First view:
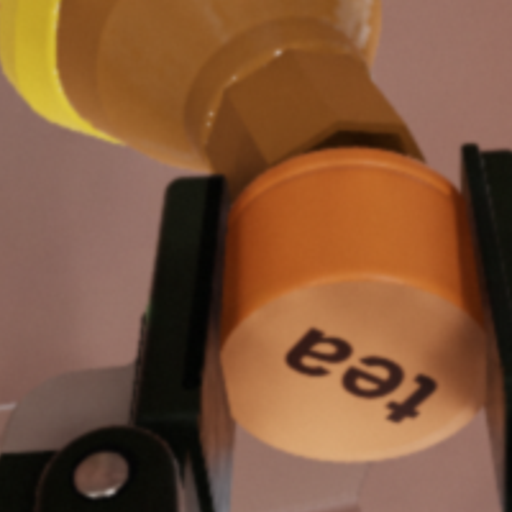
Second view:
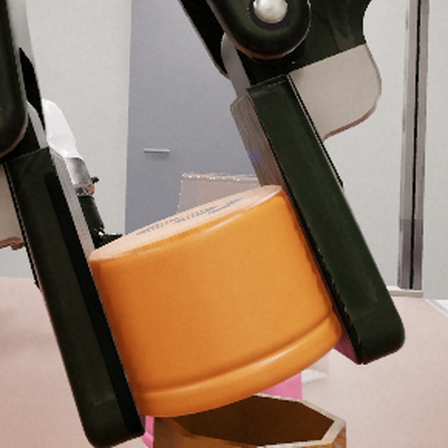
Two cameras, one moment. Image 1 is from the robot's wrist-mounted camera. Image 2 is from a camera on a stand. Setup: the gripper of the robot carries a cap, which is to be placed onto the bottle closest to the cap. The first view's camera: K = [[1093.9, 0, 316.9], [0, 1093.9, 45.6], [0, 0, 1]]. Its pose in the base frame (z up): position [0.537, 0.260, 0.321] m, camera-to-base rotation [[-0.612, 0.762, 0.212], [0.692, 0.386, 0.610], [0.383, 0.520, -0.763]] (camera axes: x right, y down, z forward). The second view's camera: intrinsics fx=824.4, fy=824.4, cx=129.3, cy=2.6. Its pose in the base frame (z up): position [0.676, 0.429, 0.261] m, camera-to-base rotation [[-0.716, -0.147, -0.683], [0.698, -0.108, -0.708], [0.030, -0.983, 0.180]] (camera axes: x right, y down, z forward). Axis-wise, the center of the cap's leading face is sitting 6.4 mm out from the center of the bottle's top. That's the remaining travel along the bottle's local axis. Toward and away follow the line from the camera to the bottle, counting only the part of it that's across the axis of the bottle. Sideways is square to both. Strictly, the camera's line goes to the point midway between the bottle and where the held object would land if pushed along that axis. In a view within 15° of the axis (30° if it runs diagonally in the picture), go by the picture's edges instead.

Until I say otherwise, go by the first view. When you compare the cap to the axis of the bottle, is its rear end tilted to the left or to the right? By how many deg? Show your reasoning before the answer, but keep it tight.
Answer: Leading end at [348, 239]
20 mm back along its center line: [355, 372]
If it were straight, that would be at [422, 359]
The difference has a component of 63.7 px to the left
At about 9.27 px/mm, that's 63.7 / 9.27 = 6.9 mm
Its rear end leans asin(6.9 / 20) = 20° that way, so its leading end points to the right
So: 20 deg left
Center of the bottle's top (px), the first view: [340, 199]
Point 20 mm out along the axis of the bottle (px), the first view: [411, 310]
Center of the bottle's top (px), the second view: [249, 417]
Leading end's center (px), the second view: [237, 367]
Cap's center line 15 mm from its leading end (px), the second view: [198, 259]
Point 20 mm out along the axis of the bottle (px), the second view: [250, 263]
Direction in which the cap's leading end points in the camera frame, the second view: [0.34, 0.92, -0.18]
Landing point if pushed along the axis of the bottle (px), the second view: [237, 417]
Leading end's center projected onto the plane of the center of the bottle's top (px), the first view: [328, 206]
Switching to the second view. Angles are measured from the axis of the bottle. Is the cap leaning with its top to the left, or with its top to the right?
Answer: Top to the left
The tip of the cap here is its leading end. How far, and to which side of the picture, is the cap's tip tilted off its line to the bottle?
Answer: 22° to the right
